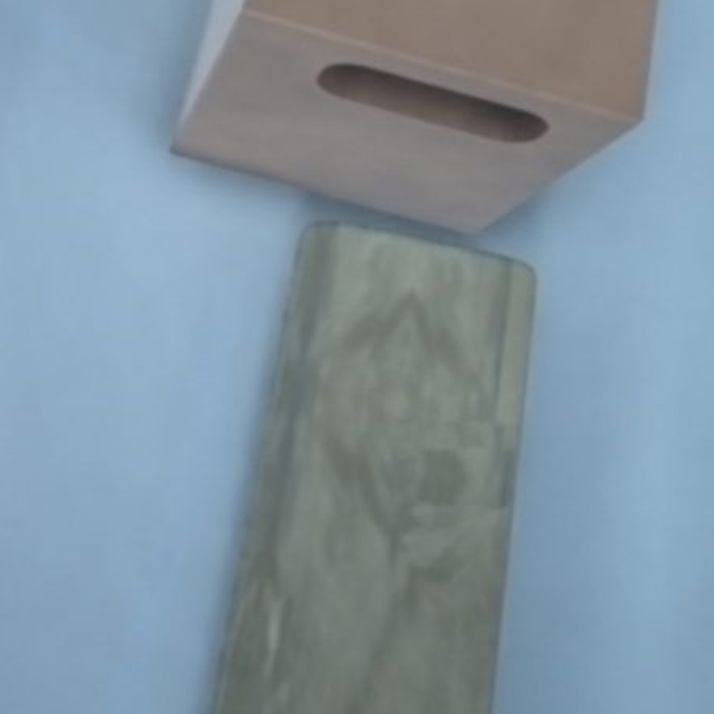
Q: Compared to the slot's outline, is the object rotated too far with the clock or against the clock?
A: against

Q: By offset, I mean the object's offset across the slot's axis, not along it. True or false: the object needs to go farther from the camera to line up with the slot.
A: True

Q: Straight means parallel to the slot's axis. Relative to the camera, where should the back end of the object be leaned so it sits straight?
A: Away from the camera

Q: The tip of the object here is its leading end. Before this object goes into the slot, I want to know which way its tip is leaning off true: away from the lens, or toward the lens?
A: Away from the lens

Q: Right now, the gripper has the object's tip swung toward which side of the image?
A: Left

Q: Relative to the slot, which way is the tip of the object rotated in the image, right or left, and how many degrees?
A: Left, 2 degrees

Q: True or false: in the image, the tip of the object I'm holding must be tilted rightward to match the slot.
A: True

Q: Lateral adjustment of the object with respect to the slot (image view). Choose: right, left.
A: Left
